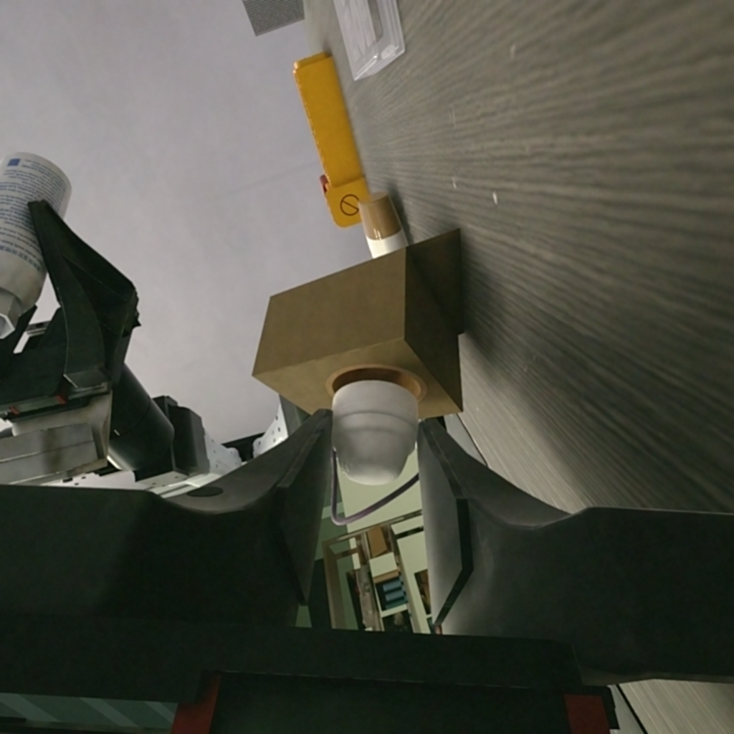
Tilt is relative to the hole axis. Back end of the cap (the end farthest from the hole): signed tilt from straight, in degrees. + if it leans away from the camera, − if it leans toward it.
-7°
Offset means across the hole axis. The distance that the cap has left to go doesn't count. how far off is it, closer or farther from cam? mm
closer, 3.5 mm
